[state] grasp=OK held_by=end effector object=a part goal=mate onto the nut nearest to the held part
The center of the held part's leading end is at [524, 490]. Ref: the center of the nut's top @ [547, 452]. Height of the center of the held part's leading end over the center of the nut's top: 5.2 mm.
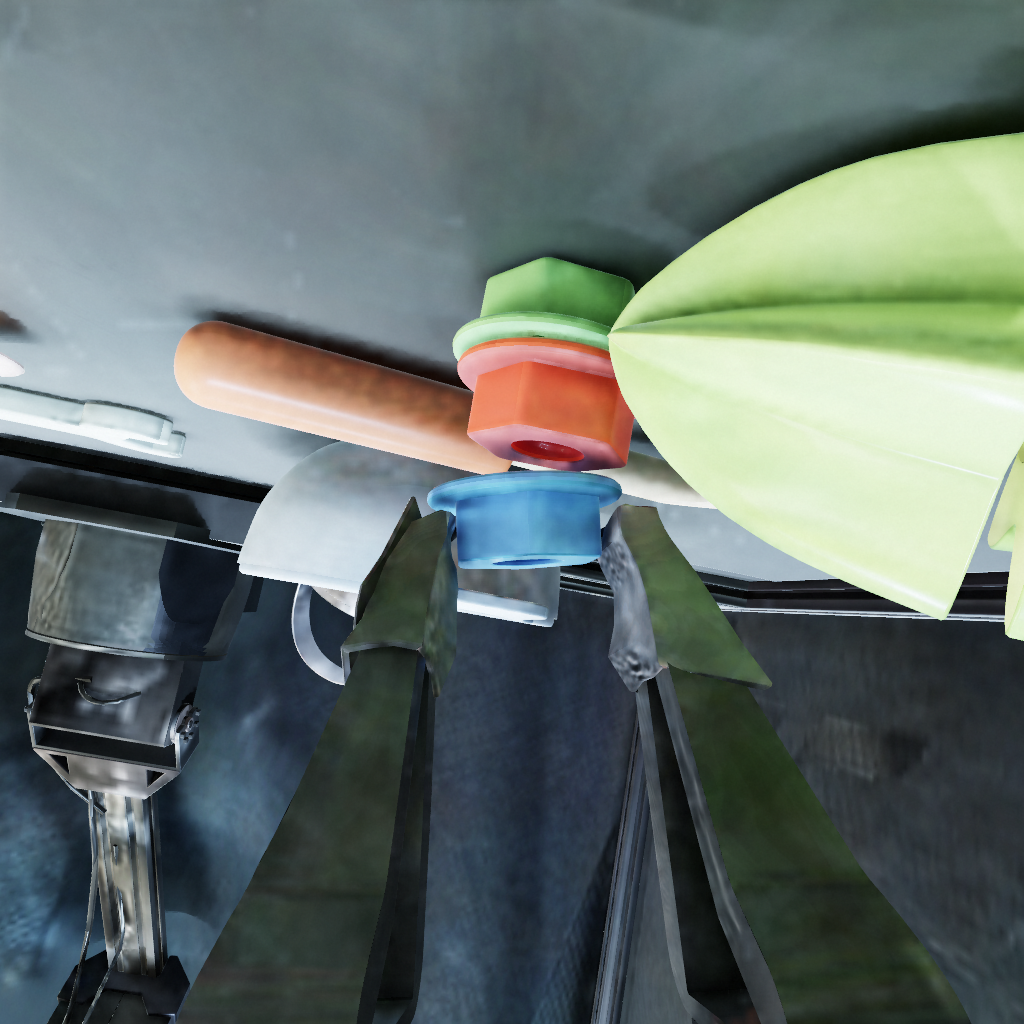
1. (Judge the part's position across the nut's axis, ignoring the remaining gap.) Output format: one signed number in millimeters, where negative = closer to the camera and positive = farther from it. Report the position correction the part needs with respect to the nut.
-9

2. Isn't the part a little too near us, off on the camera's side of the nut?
No

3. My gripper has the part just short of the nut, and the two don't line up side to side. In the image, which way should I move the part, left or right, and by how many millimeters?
Right, 3 mm

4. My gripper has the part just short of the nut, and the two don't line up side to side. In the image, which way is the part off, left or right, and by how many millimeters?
Left, 3 mm

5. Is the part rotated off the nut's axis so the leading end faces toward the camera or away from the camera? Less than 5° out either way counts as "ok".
ok

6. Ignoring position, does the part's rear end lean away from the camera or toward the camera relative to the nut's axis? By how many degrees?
Toward, 0.6°

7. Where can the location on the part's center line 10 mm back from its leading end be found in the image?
[526, 545]

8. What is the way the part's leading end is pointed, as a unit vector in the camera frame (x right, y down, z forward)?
[-0.04, -0.99, 0.16]

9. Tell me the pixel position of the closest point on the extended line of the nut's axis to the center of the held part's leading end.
[542, 482]

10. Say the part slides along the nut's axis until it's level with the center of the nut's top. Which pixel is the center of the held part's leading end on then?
[528, 462]
